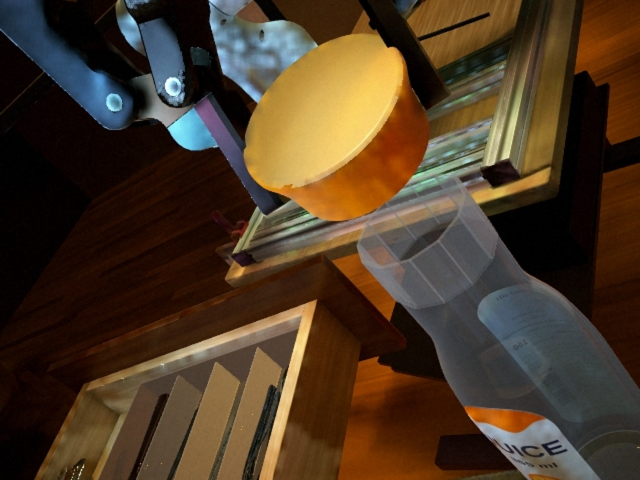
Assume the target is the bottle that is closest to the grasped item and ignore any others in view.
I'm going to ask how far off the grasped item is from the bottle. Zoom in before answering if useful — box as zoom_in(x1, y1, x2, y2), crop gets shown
zoom_in(150, 30, 500, 380)
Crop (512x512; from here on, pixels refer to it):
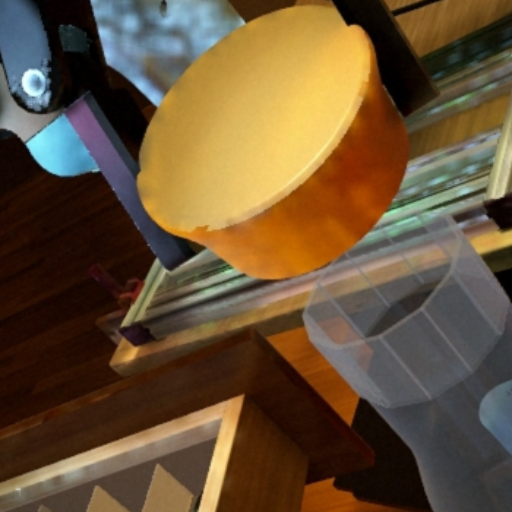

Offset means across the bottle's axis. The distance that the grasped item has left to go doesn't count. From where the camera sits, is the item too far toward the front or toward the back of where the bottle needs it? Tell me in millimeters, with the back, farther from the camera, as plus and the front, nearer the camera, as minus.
-3.5 mm

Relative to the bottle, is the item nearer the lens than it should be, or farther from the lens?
Nearer

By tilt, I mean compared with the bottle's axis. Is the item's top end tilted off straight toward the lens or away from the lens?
Toward the lens, 15.0 degrees.

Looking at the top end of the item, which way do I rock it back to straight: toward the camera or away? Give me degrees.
Away from the camera, 15.0°

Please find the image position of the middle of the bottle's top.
(379,275)

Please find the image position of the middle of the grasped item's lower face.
(308,184)

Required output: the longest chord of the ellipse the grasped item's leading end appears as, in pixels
226 px

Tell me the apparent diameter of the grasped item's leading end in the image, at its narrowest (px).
143 px

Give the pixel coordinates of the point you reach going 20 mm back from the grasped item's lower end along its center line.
(252,122)

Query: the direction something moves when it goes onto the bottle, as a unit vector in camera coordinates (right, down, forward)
[0.60, 0.65, 0.46]

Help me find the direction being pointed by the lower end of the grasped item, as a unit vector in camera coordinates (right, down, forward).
[0.56, 0.49, 0.67]

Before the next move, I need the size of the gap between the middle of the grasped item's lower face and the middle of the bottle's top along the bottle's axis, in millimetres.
29.4 mm

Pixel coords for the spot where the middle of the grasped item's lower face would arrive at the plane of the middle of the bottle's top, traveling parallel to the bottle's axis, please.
(385,281)

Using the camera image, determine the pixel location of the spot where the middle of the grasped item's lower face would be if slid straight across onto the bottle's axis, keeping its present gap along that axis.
(302,179)

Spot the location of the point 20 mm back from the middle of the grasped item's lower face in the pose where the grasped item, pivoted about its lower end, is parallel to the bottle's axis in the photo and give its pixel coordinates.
(248,110)
